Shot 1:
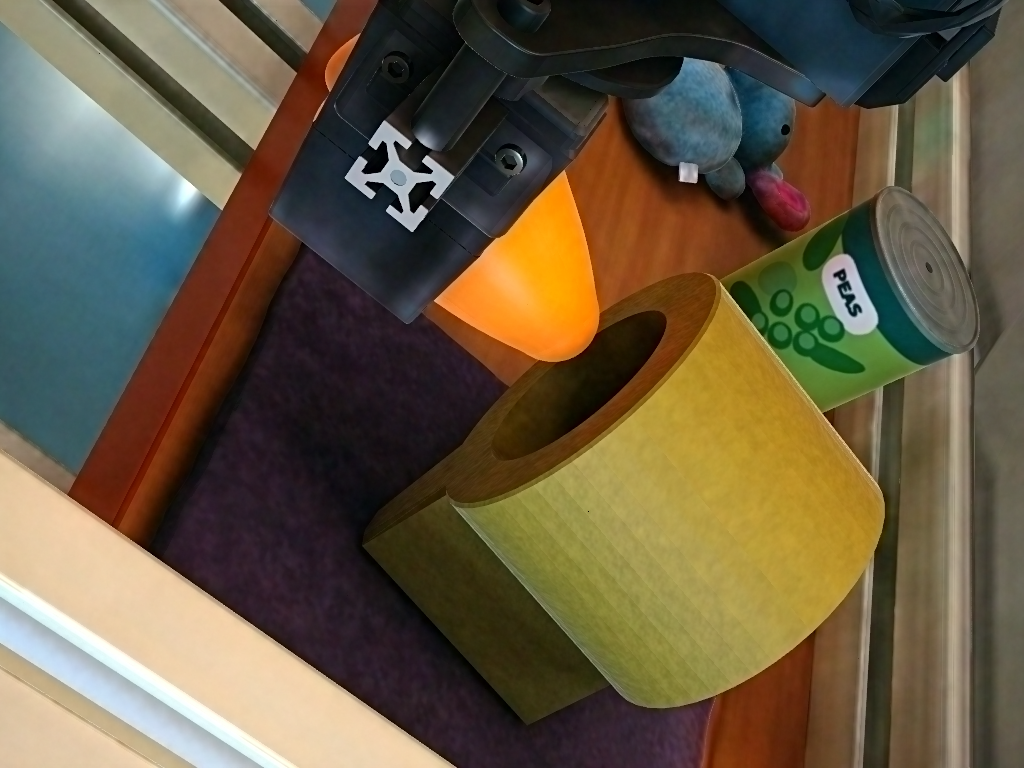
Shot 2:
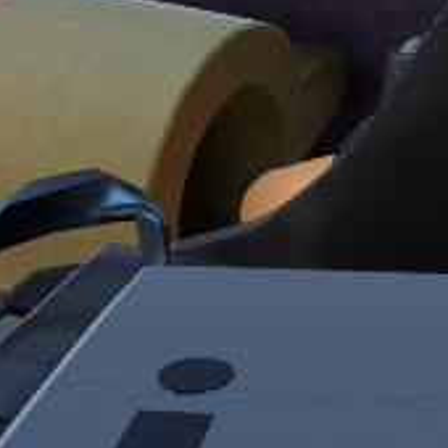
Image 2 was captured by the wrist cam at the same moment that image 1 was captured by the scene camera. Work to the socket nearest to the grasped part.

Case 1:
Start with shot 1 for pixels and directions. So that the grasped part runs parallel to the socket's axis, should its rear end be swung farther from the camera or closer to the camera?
Farther
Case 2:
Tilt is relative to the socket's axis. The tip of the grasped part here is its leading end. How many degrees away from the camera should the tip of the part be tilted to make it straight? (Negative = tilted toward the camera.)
-6°
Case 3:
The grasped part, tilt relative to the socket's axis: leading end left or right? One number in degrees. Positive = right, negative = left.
-2
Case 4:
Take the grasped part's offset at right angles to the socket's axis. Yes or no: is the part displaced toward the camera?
Yes
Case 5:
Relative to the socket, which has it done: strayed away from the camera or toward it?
toward
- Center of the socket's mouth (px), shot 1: [577, 383]
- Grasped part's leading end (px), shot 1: [579, 350]
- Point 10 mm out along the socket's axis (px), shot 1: [538, 337]
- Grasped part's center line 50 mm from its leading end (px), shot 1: [386, 97]
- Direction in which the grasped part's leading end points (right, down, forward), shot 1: [0.58, 0.73, 0.35]
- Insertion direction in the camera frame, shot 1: [0.63, 0.74, 0.25]
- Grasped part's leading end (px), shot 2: [247, 205]
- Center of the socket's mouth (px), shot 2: [234, 190]
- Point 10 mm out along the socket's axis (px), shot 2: [288, 205]
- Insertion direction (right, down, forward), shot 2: [-0.94, -0.27, 0.19]
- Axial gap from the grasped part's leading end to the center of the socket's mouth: 5 mm
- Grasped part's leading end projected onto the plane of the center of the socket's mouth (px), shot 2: [221, 198]
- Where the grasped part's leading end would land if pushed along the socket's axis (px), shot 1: [597, 372]
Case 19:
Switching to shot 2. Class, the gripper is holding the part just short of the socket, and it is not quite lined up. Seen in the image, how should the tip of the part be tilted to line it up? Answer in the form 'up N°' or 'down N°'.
up 2°
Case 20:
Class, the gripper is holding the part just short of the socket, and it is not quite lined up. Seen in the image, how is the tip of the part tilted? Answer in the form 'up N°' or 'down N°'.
down 2°
